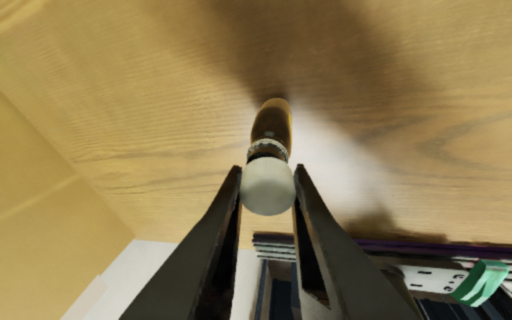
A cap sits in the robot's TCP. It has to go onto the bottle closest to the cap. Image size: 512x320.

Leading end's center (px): (267, 178)
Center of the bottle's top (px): (264, 169)
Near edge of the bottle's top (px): (268, 152)
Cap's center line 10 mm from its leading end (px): (267, 190)
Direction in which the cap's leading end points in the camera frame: [0.05, -0.54, 0.84]
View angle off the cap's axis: 39°
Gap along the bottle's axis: 8.6 mm
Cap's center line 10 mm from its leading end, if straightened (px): (264, 190)
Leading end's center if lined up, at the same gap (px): (262, 177)
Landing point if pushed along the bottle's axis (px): (268, 169)
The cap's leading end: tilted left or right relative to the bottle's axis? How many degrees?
8° left
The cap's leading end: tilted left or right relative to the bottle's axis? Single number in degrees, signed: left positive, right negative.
8
